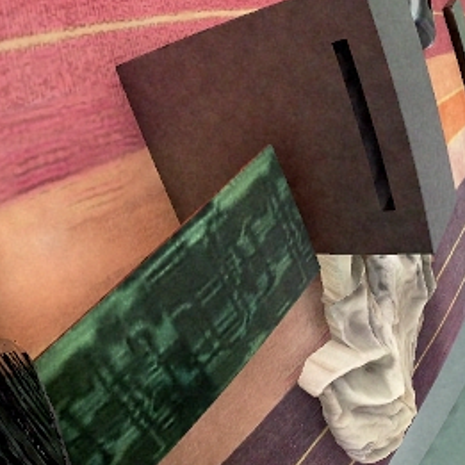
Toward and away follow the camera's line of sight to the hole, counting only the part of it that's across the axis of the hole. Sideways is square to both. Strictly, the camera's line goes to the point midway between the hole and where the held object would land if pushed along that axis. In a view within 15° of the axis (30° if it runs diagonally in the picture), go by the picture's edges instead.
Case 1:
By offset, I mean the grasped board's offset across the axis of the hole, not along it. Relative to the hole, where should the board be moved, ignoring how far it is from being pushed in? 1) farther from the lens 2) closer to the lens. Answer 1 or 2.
2
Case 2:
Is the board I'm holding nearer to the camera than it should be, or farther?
It's farther than it should be.
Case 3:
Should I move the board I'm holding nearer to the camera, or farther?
I should move it nearer.
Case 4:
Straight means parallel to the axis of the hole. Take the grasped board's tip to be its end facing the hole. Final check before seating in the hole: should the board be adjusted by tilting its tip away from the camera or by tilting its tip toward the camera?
It should be adjusted by tilting its tip 10° away from the camera.
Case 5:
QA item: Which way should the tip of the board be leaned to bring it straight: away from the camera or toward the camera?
The tip should be leaned 10° away from the camera.
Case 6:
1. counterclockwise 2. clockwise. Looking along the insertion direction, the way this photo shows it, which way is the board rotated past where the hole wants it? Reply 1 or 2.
2
